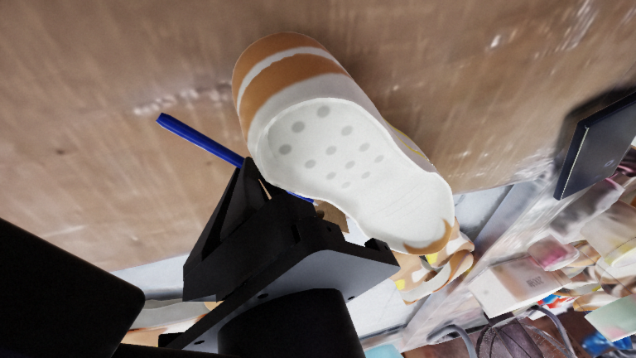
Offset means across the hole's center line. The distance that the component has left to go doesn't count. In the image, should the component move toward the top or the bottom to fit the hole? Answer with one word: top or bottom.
bottom
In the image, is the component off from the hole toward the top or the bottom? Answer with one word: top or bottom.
top
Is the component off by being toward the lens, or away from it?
Toward the lens, 5.6 mm.
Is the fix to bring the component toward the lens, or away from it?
Away from the lens, 5.6 mm.
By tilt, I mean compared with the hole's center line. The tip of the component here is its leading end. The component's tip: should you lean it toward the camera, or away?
away
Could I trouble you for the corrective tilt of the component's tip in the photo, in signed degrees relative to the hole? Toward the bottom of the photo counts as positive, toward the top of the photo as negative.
-6.9°
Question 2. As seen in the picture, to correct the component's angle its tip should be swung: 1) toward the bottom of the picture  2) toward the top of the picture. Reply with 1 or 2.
2
